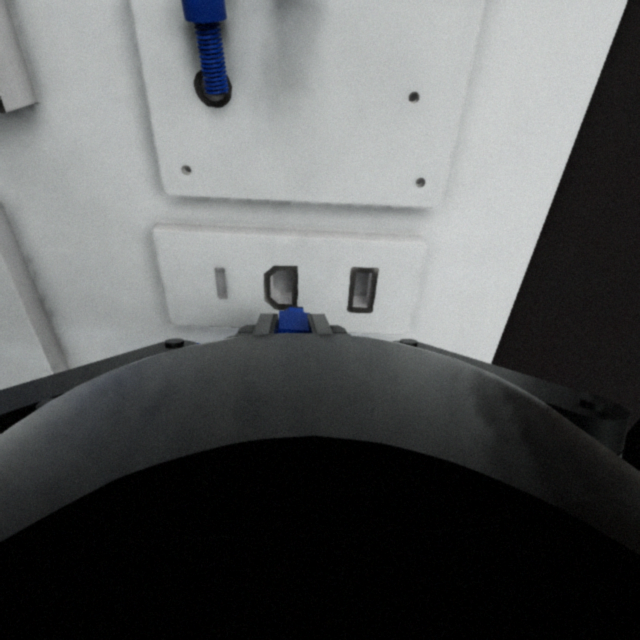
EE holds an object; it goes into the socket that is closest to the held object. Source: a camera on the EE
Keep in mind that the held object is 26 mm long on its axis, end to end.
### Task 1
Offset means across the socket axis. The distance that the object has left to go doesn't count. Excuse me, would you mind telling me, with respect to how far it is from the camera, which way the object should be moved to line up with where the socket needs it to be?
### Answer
Nearer the camera

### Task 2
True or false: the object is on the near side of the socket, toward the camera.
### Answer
False

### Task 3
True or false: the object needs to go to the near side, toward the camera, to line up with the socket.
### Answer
True

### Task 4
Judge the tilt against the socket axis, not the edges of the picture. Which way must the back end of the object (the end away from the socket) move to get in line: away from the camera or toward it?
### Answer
Away from the camera

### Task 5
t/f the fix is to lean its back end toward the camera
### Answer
false

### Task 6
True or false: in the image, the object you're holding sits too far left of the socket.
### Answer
False

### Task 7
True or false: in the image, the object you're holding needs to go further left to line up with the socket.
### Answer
True

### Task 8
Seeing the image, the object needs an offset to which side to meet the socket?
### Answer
The left
